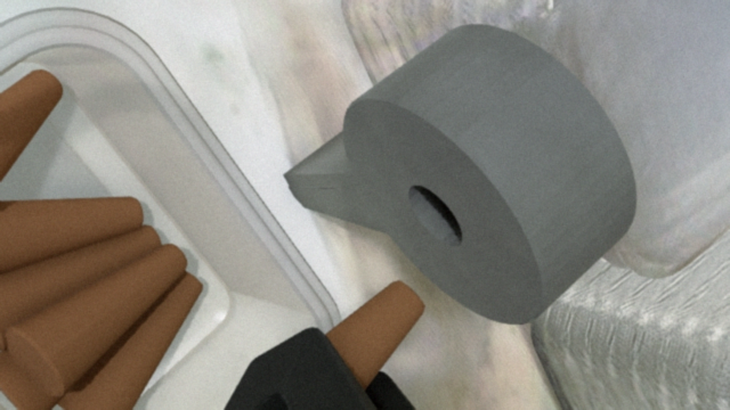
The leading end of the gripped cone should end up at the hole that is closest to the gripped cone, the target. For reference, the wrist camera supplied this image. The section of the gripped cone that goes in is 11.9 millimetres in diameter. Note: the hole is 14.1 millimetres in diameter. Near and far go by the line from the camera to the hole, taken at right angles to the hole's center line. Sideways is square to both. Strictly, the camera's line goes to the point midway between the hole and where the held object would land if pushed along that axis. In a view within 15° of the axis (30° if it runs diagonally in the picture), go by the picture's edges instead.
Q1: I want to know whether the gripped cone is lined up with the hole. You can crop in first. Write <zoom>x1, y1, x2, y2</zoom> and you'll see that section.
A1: <zoom>300, 120, 570, 390</zoom>
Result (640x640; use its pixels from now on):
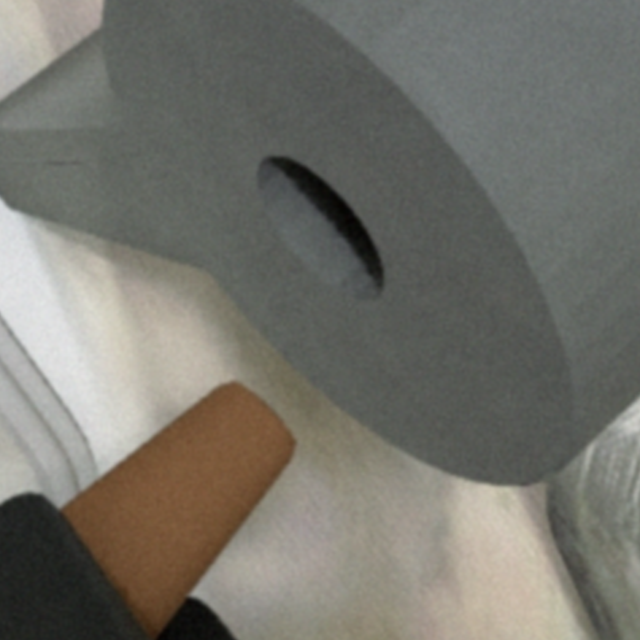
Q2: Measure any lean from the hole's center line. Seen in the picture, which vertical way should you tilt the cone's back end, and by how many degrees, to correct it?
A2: Up, 5°
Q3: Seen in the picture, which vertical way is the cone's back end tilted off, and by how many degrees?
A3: Down, 5°
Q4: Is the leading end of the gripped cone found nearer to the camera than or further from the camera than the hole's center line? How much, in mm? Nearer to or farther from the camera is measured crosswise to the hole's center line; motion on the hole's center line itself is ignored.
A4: 2.2 mm nearer
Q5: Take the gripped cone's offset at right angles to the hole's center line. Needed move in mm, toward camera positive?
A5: -2.2 mm
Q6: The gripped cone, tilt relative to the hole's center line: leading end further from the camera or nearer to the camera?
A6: nearer
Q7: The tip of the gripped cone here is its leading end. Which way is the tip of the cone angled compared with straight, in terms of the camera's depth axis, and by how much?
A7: Toward the camera, 12°
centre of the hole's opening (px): (319, 229)
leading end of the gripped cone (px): (267, 409)
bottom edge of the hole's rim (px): (378, 297)
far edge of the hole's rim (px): (294, 253)
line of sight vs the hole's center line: 66°
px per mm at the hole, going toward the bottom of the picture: 12.6
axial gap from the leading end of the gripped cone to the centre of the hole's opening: 13.9 mm
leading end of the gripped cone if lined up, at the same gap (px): (192, 335)
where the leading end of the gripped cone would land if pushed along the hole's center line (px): (394, 299)
